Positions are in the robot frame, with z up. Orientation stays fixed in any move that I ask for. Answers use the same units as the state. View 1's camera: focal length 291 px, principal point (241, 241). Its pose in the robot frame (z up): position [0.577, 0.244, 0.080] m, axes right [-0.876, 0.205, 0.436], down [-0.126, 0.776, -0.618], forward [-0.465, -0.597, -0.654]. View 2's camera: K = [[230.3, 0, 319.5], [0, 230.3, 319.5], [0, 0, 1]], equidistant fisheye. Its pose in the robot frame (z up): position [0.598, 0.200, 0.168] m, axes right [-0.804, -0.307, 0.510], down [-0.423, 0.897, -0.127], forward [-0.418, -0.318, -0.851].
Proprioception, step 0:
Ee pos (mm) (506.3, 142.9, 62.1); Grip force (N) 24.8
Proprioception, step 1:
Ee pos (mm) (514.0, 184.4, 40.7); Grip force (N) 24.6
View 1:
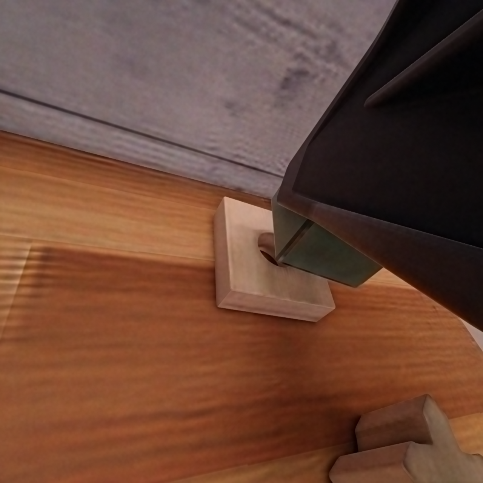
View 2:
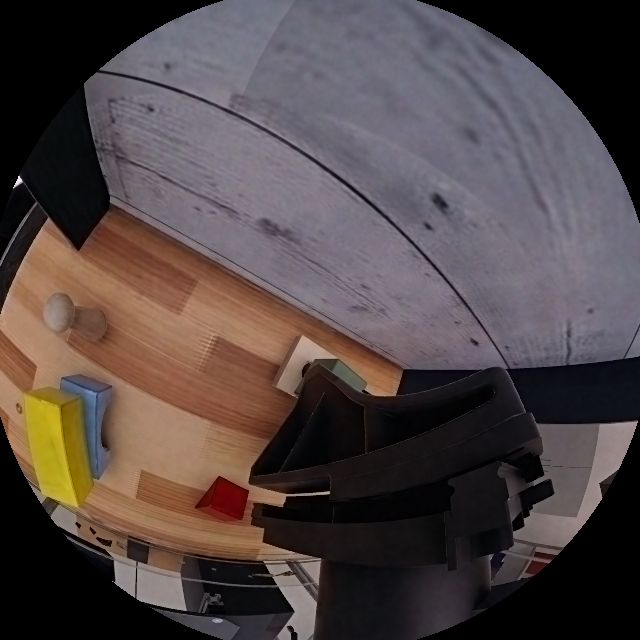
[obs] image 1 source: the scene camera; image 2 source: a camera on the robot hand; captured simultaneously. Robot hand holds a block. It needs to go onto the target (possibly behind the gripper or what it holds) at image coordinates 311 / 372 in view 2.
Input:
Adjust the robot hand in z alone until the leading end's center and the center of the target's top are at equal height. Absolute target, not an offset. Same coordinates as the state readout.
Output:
(514.0, 184.4, 25.7)
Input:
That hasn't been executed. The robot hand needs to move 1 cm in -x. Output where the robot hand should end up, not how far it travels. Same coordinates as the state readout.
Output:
(504.0, 184.4, 40.7)
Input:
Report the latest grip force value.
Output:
24.6 N
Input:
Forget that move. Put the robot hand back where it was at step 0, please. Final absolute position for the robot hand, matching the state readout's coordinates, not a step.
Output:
(506.3, 142.9, 62.1)
